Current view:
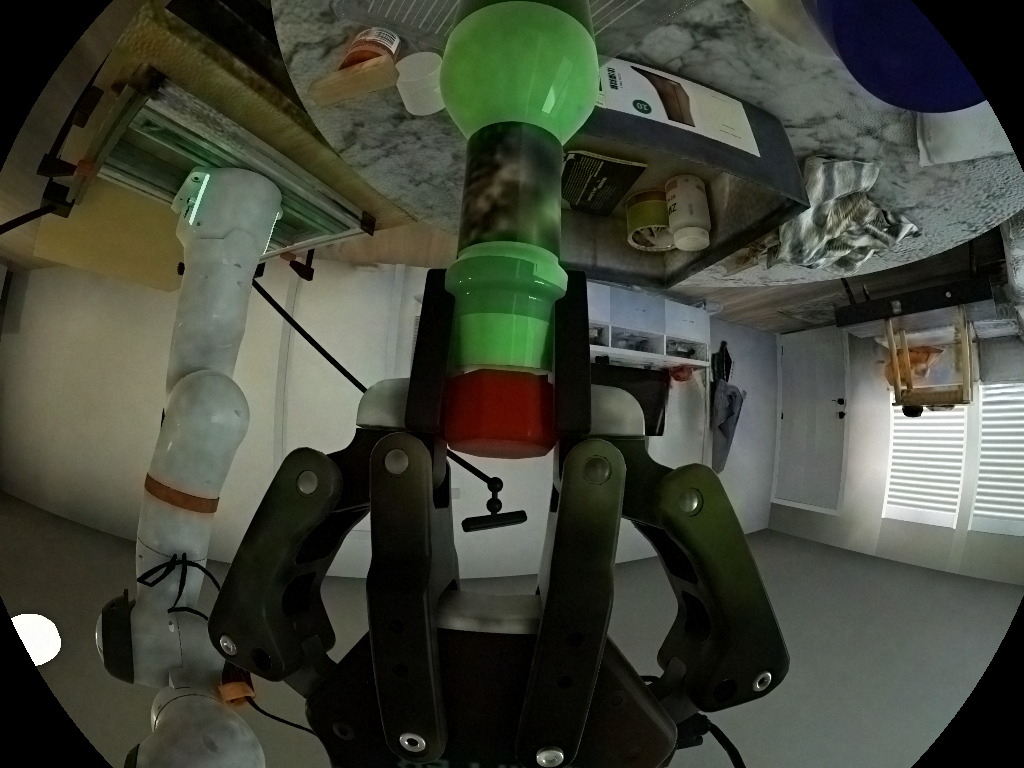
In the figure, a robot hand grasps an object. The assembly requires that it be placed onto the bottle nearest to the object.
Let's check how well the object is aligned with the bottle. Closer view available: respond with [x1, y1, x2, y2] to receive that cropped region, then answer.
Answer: [420, 340, 580, 500]
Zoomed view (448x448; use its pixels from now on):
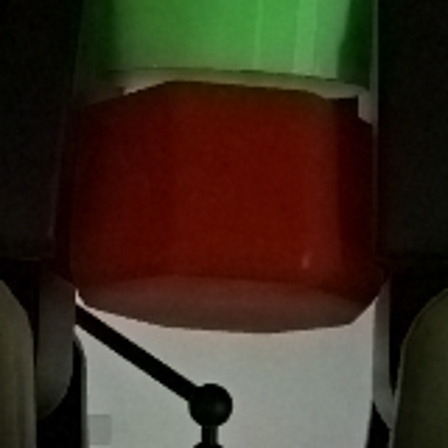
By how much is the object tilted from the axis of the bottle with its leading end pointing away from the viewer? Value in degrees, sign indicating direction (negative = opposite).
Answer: +17.8
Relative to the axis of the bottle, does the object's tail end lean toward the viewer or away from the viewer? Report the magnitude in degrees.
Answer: 17.8 deg toward
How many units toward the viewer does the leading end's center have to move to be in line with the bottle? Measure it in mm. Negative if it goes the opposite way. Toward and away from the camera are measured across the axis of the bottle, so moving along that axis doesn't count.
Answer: +0.1
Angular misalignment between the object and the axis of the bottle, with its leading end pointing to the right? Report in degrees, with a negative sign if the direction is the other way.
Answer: +0.1
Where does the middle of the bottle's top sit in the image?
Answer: (231, 86)
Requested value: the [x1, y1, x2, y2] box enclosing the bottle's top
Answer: [92, 68, 370, 100]
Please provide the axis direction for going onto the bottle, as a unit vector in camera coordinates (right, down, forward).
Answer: [0.05, -1.00, 0.07]
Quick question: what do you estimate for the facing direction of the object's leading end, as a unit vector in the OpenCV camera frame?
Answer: [0.04, -0.93, 0.37]
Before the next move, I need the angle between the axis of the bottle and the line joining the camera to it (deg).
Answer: 84.2
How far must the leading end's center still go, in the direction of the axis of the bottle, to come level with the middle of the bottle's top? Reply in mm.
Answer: 4.3 mm
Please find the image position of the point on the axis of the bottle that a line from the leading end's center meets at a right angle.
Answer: (228, 140)
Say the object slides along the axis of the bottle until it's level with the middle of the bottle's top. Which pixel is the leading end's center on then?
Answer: (234, 86)
